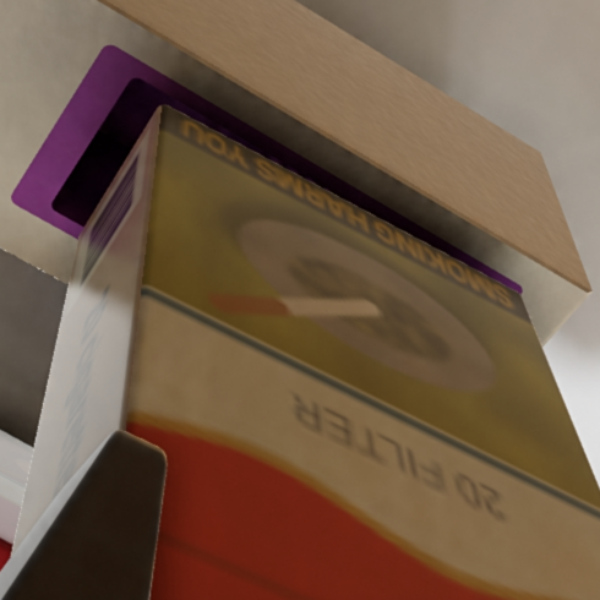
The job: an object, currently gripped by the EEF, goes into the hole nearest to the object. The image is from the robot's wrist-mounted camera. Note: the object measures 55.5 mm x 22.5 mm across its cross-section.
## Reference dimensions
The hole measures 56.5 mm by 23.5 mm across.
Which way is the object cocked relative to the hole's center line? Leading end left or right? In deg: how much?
left, 4 degrees
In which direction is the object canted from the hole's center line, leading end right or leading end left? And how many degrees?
left, 4 degrees
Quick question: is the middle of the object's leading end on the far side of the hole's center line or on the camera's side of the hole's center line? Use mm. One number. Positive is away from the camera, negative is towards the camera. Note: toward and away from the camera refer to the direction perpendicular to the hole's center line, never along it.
-1.2
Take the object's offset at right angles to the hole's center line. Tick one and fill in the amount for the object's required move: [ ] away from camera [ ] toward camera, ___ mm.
Away from camera, 1.2 mm
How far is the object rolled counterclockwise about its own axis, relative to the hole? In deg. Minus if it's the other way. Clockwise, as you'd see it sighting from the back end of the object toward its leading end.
1
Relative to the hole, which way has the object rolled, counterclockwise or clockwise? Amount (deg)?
counterclockwise, 1 degree
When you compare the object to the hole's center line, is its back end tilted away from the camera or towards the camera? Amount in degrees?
towards, 1 degree
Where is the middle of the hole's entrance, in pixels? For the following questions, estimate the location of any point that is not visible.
x=268, y=245
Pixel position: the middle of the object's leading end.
x=303, y=265
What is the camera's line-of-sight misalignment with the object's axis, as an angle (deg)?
30 degrees
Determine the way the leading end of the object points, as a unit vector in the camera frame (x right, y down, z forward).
[-0.02, -0.41, 0.91]
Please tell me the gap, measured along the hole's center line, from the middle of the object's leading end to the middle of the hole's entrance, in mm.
7.0 mm
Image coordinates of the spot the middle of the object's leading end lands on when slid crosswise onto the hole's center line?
x=266, y=271
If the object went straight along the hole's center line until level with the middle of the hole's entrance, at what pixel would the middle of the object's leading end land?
x=303, y=238
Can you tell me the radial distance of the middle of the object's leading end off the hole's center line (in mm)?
4.9 mm
